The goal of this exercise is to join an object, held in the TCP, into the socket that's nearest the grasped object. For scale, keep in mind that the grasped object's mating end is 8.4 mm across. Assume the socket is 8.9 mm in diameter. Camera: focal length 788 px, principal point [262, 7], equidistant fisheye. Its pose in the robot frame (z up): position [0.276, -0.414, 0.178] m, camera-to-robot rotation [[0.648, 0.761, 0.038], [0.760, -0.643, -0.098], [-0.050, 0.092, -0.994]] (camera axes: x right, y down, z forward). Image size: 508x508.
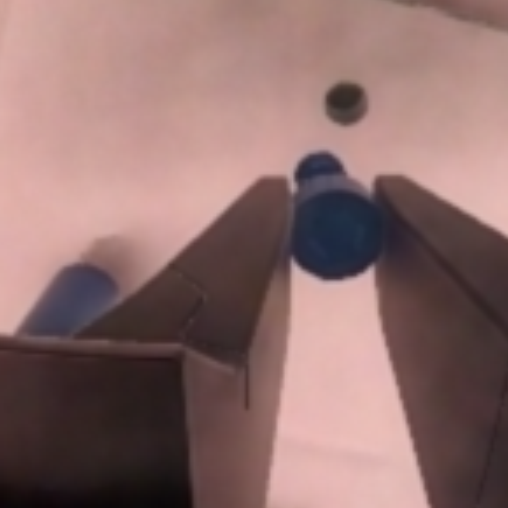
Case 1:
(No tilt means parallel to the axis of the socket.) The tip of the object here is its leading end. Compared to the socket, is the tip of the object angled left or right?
Left.

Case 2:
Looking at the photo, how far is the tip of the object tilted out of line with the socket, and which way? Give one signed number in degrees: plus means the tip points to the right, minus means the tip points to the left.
-4°

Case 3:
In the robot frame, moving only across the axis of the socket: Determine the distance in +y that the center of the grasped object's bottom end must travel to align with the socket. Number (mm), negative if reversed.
7.5

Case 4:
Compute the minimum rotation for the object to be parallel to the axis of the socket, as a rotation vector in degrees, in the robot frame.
[3, -2, 0]

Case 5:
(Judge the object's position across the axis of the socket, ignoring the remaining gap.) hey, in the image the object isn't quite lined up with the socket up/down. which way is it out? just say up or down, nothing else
down

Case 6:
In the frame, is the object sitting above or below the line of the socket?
Below

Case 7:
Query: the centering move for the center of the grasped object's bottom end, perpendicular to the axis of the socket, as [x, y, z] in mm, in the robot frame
[0.6, 7.5, 0.0]
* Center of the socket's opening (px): [346, 104]
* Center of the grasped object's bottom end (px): [319, 174]
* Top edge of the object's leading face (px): [319, 150]
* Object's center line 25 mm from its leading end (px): [335, 229]
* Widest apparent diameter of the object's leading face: 51 px
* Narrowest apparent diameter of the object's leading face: 48 px
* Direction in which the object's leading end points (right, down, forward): [-0.01, -0.08, 1.00]
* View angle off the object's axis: 18°

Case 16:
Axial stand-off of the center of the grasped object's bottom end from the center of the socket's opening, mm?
Hard to tell when looking along the axis: roughly 29 to 46 mm. A look from the side would help.
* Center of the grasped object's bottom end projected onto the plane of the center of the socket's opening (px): [316, 124]
